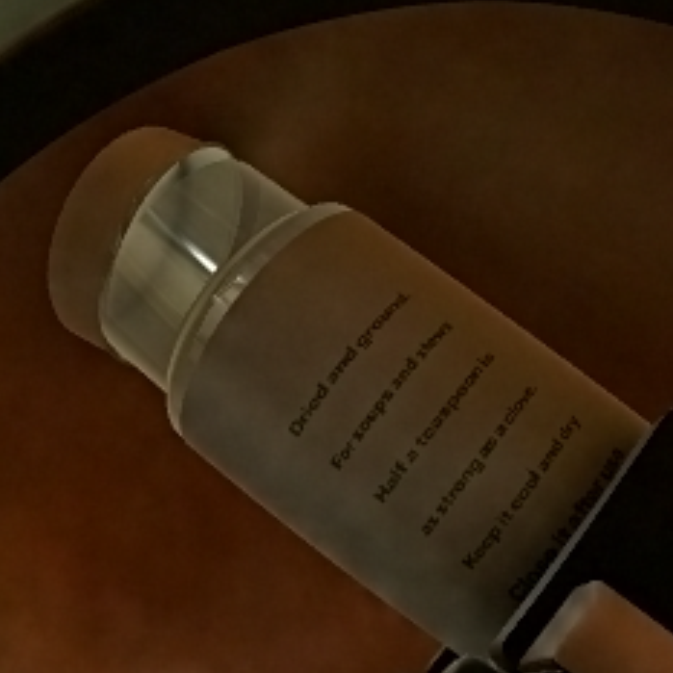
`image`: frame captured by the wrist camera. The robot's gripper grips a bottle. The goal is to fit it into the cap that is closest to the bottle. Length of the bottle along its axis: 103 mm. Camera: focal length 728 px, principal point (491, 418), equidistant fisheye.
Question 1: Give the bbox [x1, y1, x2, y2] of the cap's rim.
[105, 146, 240, 362]
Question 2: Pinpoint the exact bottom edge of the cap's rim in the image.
(133, 363)
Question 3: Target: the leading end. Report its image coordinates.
(184, 258)
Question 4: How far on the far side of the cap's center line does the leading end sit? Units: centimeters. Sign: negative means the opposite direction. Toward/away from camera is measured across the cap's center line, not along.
-0.68
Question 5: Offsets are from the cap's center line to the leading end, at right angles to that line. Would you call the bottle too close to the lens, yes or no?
Yes
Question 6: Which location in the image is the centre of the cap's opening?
(178, 256)
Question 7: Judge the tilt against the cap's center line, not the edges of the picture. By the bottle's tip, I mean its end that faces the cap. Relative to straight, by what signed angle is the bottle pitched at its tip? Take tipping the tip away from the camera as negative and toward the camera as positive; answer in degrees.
-2°
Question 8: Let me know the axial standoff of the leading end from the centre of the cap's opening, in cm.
0.47
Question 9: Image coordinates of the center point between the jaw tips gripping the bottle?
(652, 509)
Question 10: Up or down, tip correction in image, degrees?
Down 12°
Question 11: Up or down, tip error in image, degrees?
Up 12°
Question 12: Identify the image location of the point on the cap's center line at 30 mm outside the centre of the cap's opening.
(330, 324)
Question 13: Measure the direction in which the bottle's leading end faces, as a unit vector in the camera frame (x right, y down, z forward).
[-0.80, -0.60, 0.03]
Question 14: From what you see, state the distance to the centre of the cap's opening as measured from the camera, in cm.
12.8 cm
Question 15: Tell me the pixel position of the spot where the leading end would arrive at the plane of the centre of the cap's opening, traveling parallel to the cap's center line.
(161, 248)
